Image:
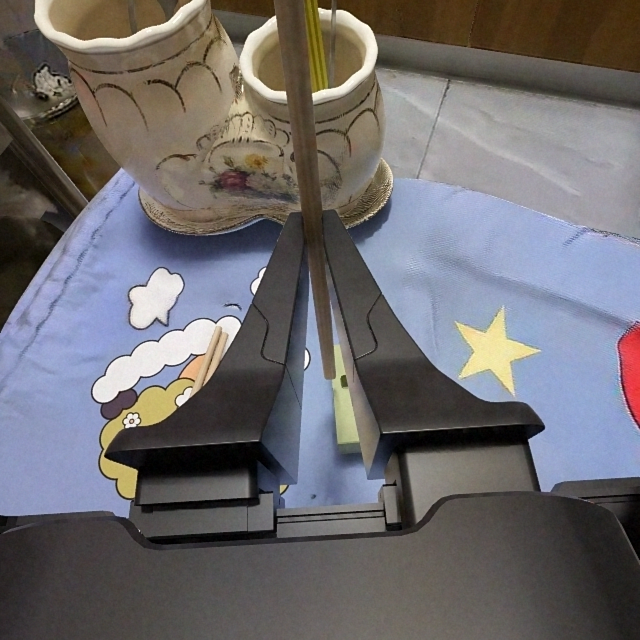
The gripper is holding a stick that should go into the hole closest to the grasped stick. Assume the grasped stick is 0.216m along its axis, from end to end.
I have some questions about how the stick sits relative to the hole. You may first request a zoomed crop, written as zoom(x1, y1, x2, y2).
zoom(280, 330, 380, 430)
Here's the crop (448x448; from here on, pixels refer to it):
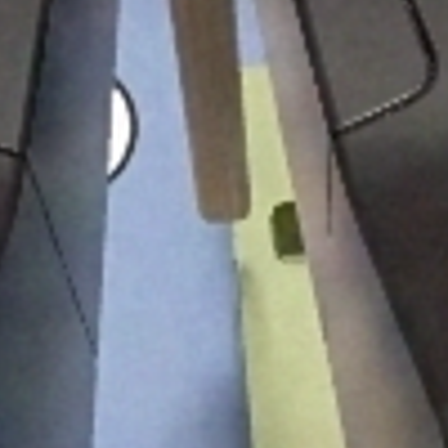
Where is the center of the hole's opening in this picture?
[304, 230]
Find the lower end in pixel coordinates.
[224, 199]
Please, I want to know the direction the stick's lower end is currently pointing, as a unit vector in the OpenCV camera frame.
[0.06, 0.46, 0.89]
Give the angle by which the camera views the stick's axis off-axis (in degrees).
21°
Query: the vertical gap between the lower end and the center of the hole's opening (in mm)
21 mm
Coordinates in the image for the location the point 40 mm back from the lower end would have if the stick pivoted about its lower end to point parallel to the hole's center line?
[198, 75]
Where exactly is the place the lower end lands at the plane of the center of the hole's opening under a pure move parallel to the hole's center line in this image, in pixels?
[234, 251]
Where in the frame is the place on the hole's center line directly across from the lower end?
[299, 177]
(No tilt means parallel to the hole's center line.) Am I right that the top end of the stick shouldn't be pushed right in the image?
Yes
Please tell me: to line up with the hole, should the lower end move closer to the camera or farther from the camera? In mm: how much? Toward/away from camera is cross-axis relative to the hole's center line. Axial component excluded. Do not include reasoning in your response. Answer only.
farther, 1 mm
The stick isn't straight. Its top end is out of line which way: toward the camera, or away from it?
away
